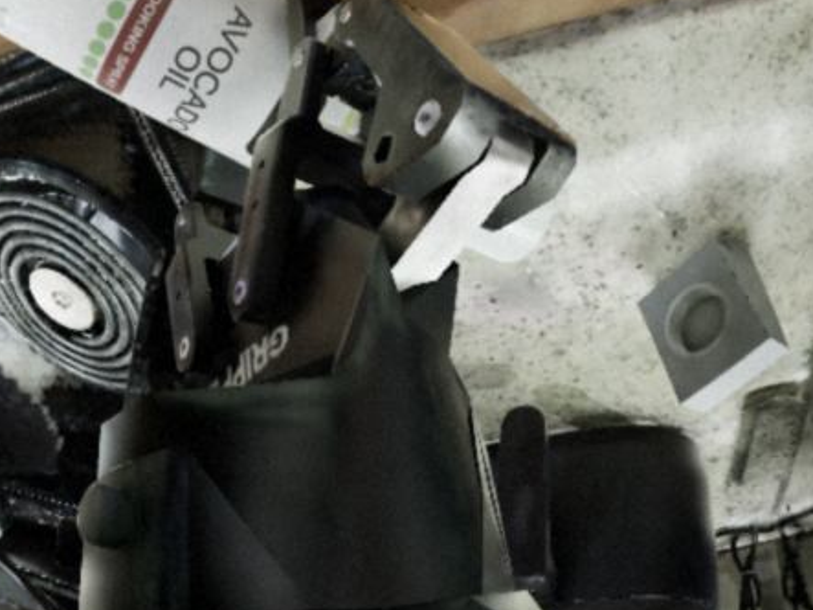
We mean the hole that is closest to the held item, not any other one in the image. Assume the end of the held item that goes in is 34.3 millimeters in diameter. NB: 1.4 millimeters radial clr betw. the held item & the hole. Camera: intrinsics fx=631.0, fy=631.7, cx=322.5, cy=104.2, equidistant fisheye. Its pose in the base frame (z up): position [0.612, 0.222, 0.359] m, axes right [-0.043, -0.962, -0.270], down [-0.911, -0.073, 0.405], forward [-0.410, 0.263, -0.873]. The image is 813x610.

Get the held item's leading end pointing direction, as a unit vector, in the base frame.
[-0.58, -0.76, -0.30]
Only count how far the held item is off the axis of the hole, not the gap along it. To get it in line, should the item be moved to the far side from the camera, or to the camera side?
To the far side from the camera, 14.8 mm.
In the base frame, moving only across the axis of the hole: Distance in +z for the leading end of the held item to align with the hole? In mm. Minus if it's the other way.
-12.1
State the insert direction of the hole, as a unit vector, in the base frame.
[-0.59, -0.75, -0.30]
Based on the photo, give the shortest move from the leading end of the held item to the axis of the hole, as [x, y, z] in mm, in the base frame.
[-3.7, 7.7, -12.1]
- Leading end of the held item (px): (521, 222)
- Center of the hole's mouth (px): (696, 319)
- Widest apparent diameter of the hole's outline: 68 px
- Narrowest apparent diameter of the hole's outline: 52 px
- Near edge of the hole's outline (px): (719, 332)
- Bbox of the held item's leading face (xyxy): [491, 182, 554, 263]
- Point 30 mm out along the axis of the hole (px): (670, 305)
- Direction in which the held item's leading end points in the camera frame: [0.83, 0.47, 0.30]
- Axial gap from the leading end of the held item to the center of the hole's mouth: 160.9 mm
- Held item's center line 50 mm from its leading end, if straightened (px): (421, 166)
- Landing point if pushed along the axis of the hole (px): (715, 330)
